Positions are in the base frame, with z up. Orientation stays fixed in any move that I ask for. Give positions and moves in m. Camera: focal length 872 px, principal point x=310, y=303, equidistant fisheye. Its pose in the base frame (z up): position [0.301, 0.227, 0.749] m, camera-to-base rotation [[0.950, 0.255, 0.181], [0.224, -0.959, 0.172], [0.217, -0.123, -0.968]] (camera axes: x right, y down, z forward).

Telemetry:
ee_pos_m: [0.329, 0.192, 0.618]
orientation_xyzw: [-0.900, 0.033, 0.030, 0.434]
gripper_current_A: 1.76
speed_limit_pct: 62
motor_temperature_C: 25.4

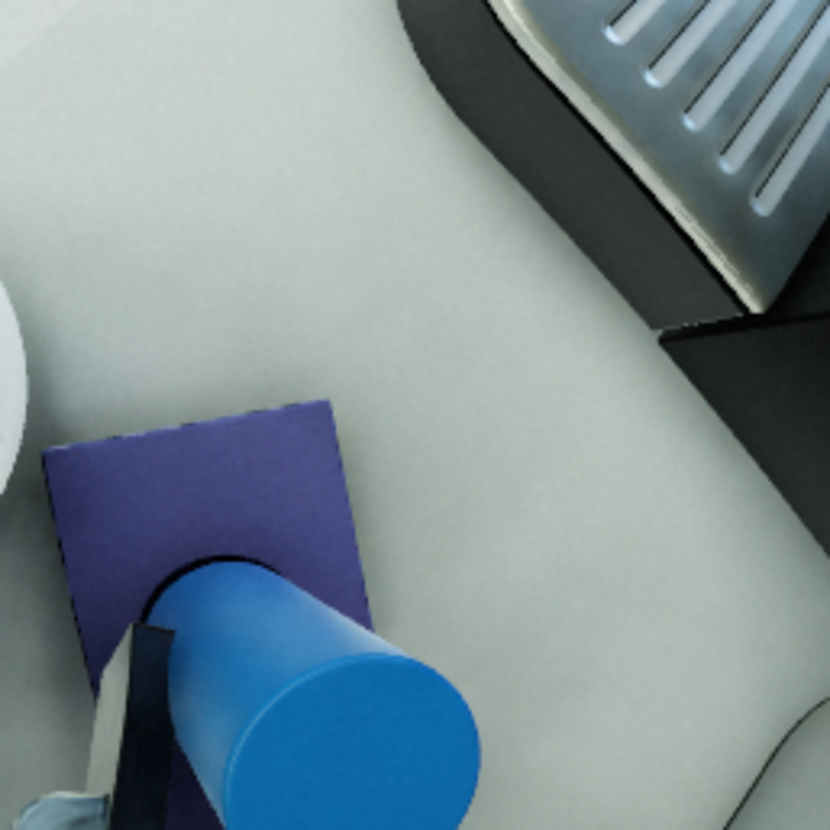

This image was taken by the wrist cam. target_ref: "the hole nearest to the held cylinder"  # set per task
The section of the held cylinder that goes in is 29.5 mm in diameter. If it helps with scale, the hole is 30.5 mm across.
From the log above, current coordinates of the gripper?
[0.329, 0.192, 0.618]

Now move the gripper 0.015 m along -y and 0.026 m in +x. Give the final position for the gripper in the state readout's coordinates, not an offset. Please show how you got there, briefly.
Now at [0.329, 0.192, 0.618]
Move by [0.026, -0.015, 0.000]
x: 0.329 + 0.026 = 0.355
y: 0.192 - 0.015 = 0.177
z: 0.618 + 0.000 = 0.618
Final answer: [0.355, 0.177, 0.618]
